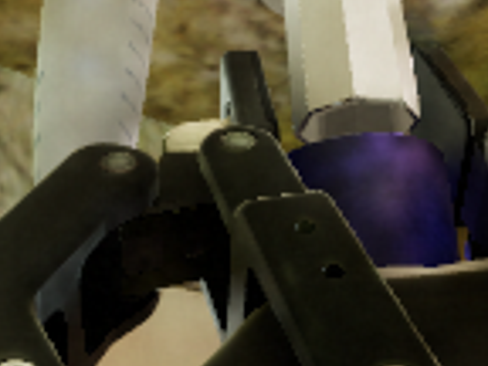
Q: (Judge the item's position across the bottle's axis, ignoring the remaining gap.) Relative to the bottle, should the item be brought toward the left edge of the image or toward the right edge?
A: It should be brought toward the right edge.
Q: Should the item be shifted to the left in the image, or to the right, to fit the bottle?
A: It should be shifted to the right.
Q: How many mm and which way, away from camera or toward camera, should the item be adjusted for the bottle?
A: 7 mm toward the camera.
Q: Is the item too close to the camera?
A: No.
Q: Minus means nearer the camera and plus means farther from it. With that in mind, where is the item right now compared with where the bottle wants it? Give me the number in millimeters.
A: +7 mm
